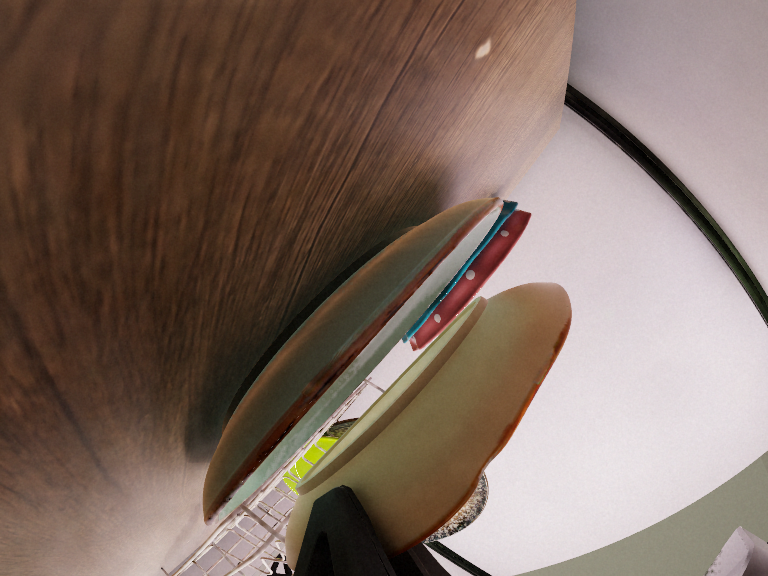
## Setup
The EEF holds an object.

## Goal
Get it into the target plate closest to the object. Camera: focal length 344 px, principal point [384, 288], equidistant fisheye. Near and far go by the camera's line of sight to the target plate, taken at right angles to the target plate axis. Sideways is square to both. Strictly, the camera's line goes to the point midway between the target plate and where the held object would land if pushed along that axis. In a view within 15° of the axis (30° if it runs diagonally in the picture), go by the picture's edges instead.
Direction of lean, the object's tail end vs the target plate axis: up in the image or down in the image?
down
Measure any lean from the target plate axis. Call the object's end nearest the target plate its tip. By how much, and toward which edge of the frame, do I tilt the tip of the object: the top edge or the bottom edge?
2.0° toward the bottom edge
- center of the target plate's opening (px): [363, 371]
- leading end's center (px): [389, 392]
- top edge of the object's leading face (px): [474, 298]
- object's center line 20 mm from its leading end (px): [416, 417]
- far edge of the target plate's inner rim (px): [368, 375]
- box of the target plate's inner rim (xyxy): [216, 209, 495, 515]
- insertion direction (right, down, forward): [-0.75, -0.64, 0.16]
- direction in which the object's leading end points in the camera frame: [-0.72, -0.67, 0.18]
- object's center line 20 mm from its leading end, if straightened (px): [417, 416]
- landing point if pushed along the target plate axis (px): [365, 371]
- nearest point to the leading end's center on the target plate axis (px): [389, 394]
